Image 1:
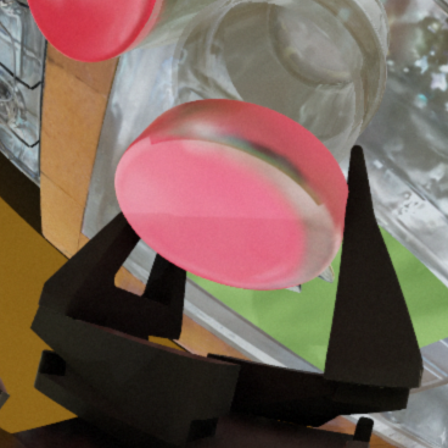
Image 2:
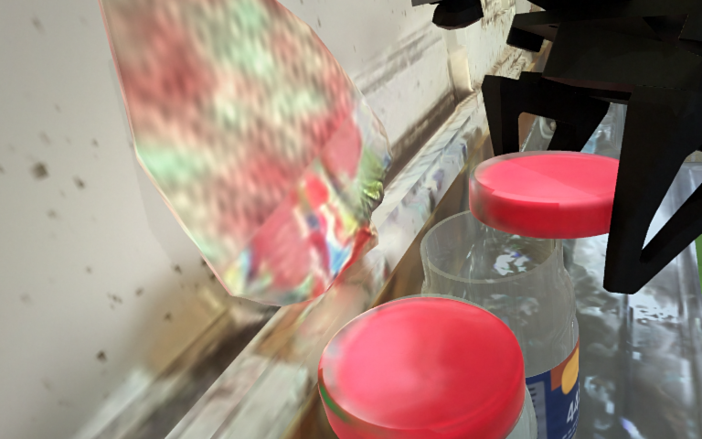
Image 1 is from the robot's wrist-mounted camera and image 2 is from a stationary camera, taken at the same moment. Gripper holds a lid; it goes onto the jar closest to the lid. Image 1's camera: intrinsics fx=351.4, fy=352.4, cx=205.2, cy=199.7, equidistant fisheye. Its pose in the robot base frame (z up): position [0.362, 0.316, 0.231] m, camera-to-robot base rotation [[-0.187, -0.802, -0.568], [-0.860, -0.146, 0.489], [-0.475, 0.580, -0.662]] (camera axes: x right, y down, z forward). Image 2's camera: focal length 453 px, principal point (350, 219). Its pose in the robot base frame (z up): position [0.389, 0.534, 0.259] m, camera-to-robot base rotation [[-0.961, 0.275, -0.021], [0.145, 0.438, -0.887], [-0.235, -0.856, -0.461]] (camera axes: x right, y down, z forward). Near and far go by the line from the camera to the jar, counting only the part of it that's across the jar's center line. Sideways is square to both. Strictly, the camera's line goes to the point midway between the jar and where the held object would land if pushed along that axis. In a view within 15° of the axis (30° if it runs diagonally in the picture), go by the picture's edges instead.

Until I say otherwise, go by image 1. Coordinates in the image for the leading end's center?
(236, 192)
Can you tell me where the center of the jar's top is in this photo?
(258, 98)
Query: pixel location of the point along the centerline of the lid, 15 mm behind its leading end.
(220, 226)
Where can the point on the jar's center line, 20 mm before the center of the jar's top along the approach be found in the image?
(230, 125)
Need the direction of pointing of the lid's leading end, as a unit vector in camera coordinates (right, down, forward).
[0.38, -0.69, 0.62]
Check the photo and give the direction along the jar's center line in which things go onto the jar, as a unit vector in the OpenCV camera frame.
[0.47, -0.58, 0.66]
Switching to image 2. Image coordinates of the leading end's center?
(548, 205)
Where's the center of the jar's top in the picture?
(487, 240)
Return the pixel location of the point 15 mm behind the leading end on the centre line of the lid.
(549, 173)
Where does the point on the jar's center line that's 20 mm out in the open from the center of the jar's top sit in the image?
(483, 203)
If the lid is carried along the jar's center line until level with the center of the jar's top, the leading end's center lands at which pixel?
(549, 230)
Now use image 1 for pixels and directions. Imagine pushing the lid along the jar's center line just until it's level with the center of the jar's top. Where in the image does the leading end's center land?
(251, 170)
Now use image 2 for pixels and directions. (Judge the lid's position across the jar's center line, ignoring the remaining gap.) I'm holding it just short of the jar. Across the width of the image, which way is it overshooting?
To the right.
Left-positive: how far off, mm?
-27 mm
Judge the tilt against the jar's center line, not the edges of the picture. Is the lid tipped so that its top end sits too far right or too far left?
right
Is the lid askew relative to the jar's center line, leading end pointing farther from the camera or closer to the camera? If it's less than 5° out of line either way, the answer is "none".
Closer
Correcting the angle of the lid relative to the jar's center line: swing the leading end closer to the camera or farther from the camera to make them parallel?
Farther
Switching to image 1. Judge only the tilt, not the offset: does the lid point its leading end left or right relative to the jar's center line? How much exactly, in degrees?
Left, 8°
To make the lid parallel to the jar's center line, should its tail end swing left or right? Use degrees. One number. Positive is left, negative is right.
8
